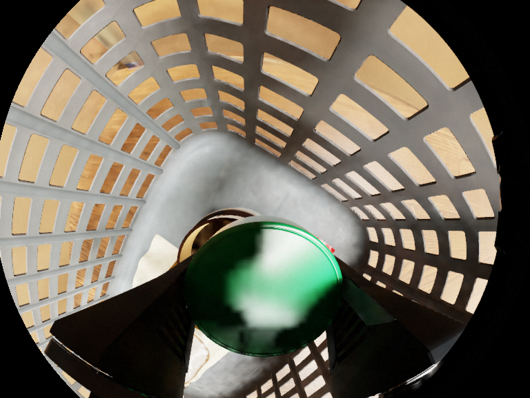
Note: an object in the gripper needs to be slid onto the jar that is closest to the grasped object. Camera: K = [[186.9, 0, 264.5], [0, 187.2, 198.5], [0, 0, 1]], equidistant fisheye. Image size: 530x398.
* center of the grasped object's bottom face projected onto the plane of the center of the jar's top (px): [262, 274]
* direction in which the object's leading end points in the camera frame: [-0.03, 0.00, 1.00]
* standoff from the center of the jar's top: 10.4 mm
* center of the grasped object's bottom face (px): [263, 282]
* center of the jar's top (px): [226, 270]
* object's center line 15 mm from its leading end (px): [263, 297]
